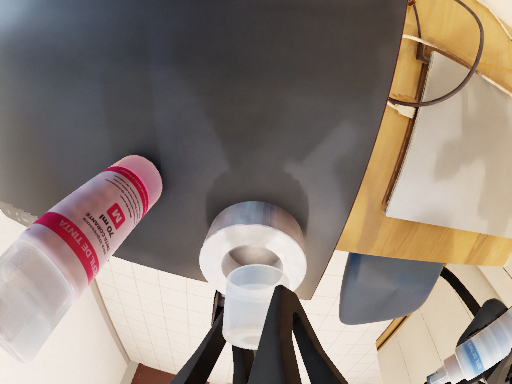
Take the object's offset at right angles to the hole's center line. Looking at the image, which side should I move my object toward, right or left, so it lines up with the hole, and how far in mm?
Left, 4 mm
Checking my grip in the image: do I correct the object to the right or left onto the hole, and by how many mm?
Left, 4 mm
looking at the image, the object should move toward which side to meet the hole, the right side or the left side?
the left side
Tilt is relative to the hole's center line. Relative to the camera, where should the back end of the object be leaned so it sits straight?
Toward the camera
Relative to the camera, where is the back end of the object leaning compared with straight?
Away from the camera
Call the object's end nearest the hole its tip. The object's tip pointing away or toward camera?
toward
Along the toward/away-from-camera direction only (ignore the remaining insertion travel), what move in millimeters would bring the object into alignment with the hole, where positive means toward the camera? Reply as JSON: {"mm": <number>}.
{"mm": -4}
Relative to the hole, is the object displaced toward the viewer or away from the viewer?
Toward the viewer
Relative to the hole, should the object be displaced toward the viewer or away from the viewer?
Away from the viewer
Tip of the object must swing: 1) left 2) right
2
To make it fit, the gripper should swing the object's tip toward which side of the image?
Right
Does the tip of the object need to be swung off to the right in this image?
Yes.
